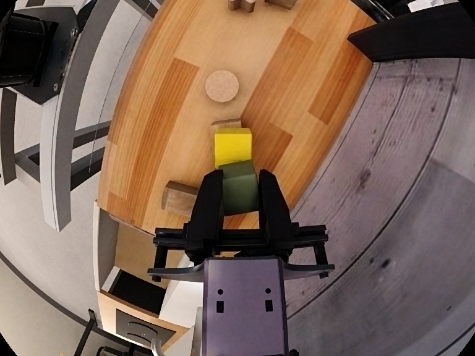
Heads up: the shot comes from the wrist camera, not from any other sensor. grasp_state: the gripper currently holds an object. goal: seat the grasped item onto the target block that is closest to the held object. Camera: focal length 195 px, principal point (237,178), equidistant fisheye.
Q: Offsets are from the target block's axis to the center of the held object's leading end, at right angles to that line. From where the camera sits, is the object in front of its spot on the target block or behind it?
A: behind
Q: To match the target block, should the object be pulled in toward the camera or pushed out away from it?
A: Pulled in
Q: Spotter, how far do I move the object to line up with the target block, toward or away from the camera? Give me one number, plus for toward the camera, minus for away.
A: +20 mm
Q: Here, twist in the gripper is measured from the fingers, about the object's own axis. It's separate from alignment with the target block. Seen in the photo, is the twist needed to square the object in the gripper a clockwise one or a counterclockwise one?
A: It's a clockwise twist.
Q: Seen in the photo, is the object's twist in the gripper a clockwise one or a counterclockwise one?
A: It's a counterclockwise twist.
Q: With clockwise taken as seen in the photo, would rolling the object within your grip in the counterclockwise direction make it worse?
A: Yes
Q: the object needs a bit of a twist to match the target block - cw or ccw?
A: cw
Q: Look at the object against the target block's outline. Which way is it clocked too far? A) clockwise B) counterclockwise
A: B
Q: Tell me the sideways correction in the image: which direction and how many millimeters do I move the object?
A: Left, 4 mm
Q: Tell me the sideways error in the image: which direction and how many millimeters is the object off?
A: Right, 4 mm
